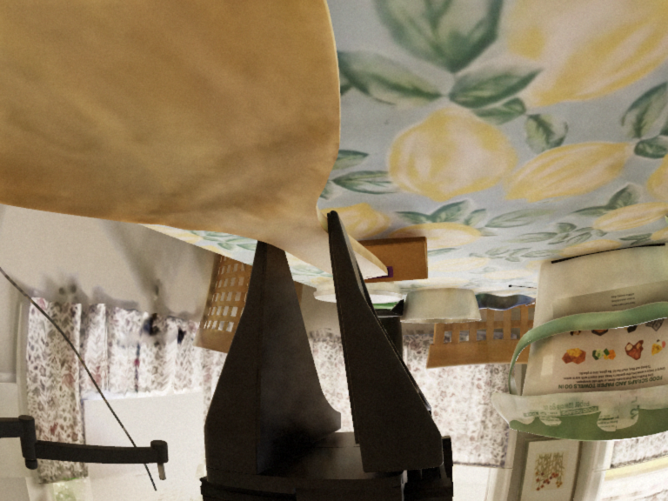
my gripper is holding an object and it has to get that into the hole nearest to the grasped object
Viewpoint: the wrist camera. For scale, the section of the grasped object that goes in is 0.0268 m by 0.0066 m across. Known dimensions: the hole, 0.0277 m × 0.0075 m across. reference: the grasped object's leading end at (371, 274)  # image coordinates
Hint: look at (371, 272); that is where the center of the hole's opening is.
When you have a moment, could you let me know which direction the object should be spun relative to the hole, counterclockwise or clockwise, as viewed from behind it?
Clockwise

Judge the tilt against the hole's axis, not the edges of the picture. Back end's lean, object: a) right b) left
a

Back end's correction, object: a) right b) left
b

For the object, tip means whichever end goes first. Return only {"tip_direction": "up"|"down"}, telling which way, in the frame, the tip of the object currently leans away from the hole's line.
{"tip_direction": "down"}

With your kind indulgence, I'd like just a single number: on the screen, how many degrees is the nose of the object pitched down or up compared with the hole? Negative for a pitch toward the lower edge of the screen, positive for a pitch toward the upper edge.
-5.0°
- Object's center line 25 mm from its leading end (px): (365, 271)
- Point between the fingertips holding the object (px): (305, 224)
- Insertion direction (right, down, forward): [0.31, 0.06, 0.95]
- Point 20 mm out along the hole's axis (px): (366, 273)
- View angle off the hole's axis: 11.3°
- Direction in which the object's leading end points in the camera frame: [0.27, 0.15, 0.95]
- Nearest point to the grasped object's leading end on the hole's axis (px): (369, 273)
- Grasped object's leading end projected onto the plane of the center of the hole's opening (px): (373, 273)
